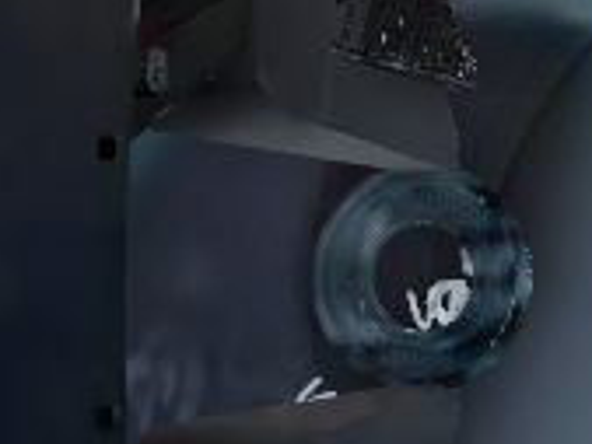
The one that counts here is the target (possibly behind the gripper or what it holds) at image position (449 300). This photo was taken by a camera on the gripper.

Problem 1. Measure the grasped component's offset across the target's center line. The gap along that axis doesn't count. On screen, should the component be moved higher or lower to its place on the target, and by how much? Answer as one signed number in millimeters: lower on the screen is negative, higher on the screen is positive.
-5 mm
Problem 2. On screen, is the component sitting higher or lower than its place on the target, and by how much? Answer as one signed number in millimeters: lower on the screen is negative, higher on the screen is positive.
+5 mm
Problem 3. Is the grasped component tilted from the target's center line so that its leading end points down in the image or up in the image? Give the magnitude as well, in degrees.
Can't tell exactly from this view: probably between 9.0° up and 21.0° down. I'd look again from closer, or from another side.
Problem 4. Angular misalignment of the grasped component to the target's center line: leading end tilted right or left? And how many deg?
Can't tell exactly from this view: probably between 10.0° left and 21.0° right. A closer look or another angle would help.
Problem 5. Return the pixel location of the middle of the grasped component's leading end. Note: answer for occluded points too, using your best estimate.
(424, 277)
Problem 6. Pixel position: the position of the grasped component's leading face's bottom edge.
(424, 388)
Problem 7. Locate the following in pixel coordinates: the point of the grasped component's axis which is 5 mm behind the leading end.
(418, 277)
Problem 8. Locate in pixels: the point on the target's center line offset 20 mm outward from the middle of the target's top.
(436, 300)
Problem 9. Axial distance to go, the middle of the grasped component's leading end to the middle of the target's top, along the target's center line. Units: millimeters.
Can't tell exactly when looking along the axis: roughly 0 to 8 mm. A side view would help.
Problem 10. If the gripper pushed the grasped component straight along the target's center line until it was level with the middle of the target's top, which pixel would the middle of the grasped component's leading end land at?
(426, 278)
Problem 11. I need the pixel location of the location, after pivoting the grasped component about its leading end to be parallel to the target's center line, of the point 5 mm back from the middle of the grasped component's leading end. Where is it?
(420, 277)
